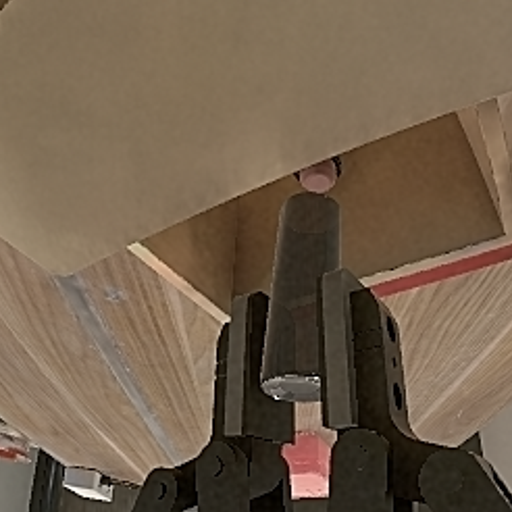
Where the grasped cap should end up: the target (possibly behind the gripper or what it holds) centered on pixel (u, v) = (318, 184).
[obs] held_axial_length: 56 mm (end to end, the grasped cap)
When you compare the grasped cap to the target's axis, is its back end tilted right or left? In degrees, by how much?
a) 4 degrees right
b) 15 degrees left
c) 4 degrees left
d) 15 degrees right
c
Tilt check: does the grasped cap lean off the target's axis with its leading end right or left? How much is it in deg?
4 degrees right
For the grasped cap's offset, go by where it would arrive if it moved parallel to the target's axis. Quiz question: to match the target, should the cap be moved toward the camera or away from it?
Toward it
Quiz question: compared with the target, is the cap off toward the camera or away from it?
Away from it
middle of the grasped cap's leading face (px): (311, 213)
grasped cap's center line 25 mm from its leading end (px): (306, 281)
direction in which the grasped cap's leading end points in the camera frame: [0.07, -0.82, 0.57]
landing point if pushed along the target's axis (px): (310, 191)
